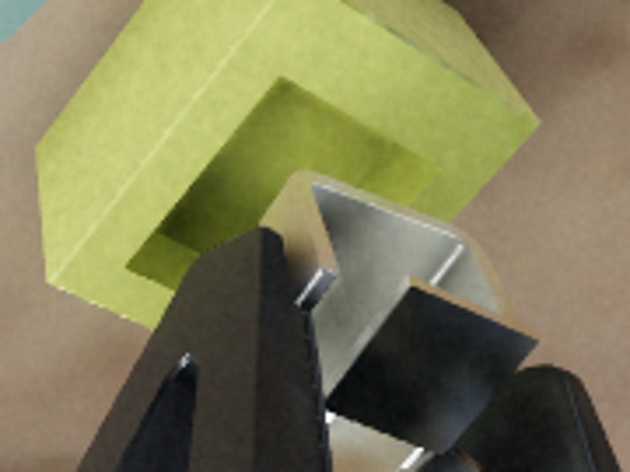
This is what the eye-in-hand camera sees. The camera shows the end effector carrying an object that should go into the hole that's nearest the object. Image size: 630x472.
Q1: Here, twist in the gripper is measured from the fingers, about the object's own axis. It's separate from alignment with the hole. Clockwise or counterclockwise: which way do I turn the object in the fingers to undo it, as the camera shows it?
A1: clockwise

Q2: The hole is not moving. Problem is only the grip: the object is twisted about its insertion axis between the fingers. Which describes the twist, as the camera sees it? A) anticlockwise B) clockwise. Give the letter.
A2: A

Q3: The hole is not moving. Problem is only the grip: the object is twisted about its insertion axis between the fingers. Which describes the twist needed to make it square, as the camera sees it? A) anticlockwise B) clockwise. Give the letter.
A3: B

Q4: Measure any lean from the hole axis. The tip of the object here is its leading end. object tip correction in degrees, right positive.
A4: -2

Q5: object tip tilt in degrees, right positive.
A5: 2

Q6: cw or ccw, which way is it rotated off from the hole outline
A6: ccw

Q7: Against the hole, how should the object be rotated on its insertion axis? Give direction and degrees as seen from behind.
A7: Clockwise 8°

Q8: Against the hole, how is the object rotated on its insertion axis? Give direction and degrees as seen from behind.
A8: Anticlockwise 8°
